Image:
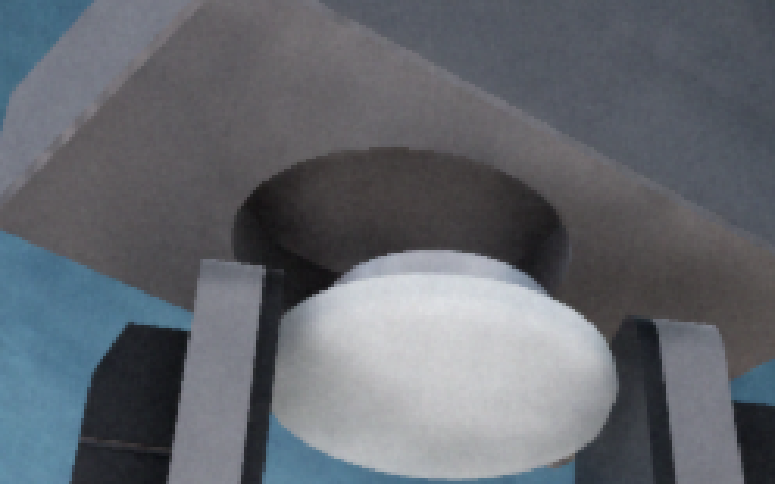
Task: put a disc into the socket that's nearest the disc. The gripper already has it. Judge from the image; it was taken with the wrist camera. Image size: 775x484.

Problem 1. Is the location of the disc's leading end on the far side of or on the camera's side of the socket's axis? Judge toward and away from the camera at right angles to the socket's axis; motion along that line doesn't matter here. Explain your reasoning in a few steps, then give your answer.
Leading end at [439, 313], socket at [399, 252]
Gap along the axis ≈ 9.7 mm
Pushed straight in, it lands at [442, 219]
Its miss has a component of 34.7 px towards the camera
Scale that way ≈ 6.42 px/mm
Offset = 34.7 / 6.42 = 5.4 mm
Final answer: camera's side
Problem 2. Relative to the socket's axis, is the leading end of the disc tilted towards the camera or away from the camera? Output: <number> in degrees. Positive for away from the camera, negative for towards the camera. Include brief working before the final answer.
If it were straight, the disc would be seen about 57° from end-on
It's seen about 59° from end-on
Its rear end leans 59 - 57 = 2° away from the camera, so its leading end points towards the camera
Final answer: -2
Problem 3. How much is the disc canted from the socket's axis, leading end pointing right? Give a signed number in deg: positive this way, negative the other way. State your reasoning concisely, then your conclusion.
Leading end at [439, 313]
10 mm back along its center line: [436, 419]
If it were straight, that would be at [435, 418]
The difference has a component of 0.6 px right
At about 12.44 px/mm, that's 0.6 / 12.44 = 0.0 mm
Its rear end leans asin(0.0 / 10) = 0° that way
Final answer: 0
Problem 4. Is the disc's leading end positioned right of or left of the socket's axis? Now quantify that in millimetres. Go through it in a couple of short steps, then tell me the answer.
Leading end at [439, 313], socket at [399, 252]
Gap along the axis ≈ 9.7 mm
Pushed straight in, it lands at [442, 219]
Its miss has a component of 41.2 px right
Scale that way ≈ 11.15 px/mm
Offset = 41.2 / 11.15 = 3.7 mm
Final answer: right, 3.7 mm
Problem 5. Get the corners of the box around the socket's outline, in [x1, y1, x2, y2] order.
[232, 147, 571, 342]
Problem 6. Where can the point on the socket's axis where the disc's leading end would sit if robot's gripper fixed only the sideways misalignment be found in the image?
[394, 344]
